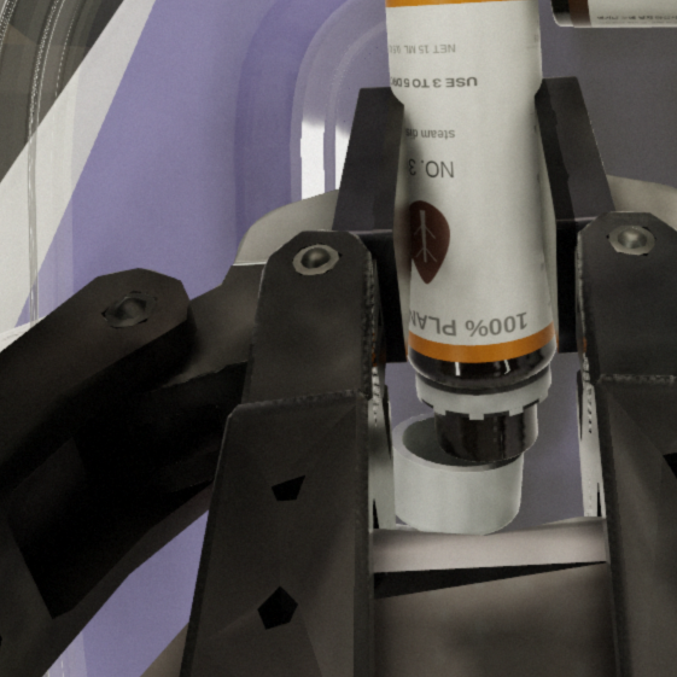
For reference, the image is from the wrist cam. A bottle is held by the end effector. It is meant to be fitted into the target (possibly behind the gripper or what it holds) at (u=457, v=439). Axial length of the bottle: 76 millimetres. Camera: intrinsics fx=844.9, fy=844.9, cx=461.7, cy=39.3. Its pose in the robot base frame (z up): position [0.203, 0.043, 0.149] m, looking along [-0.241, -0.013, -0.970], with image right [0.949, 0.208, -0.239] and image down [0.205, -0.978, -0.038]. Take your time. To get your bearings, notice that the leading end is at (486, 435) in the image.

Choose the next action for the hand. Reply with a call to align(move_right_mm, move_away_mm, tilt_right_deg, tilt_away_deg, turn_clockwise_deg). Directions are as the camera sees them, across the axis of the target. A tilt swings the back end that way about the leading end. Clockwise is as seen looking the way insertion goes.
align(-4.7, 0.5, 7, 4, 0)
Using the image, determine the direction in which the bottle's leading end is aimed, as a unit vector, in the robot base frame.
[0.25, -0.96, -0.10]
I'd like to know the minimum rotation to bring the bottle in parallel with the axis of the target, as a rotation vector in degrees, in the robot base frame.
[-6, -1, -6]
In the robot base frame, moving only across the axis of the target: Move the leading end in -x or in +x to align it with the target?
-x
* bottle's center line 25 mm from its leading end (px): (478, 281)
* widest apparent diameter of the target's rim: 111 px
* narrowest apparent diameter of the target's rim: 50 px
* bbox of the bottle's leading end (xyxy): [435, 410, 537, 463]
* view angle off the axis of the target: 66°
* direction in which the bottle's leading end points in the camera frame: [0.06, 1.00, 0.05]
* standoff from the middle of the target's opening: 1 mm
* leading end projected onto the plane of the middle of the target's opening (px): (486, 443)
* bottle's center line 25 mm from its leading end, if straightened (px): (496, 278)
